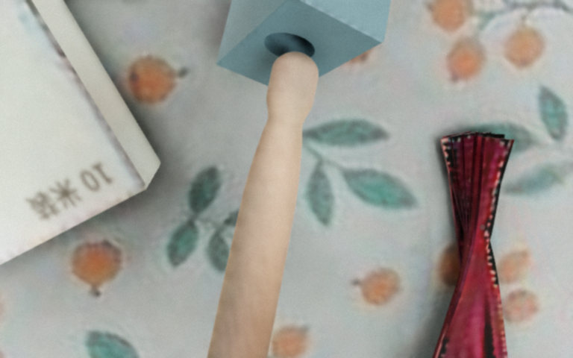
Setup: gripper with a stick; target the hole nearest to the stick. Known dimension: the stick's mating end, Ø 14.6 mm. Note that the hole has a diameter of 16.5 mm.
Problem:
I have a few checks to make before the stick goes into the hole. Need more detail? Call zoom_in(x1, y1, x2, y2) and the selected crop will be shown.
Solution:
zoom_in(180, 0, 420, 240)
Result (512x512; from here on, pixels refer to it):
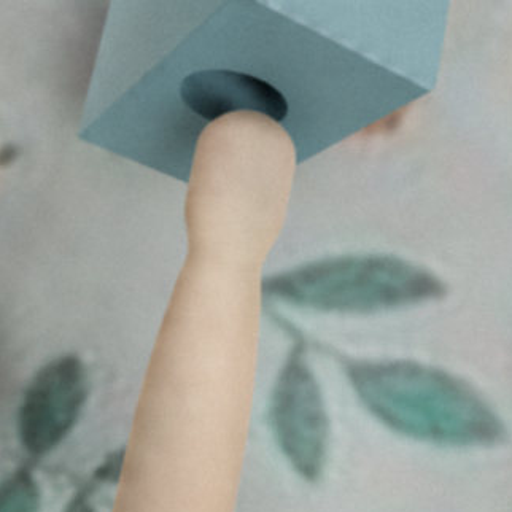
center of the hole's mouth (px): (233, 100)
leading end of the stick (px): (254, 115)
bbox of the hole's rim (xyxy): [179, 69, 287, 128]
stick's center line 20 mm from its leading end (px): (227, 243)
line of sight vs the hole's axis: 62°
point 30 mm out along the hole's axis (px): (193, 287)
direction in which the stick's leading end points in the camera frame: [0.19, -0.96, 0.18]
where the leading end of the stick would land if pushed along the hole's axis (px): (257, 97)
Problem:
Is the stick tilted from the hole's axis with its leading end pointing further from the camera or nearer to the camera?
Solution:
nearer
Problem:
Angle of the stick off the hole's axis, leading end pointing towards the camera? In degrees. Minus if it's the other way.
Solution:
3
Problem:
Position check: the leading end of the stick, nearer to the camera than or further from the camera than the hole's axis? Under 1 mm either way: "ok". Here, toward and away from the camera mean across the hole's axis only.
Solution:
nearer
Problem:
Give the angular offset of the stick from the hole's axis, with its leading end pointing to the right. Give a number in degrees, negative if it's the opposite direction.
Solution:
0
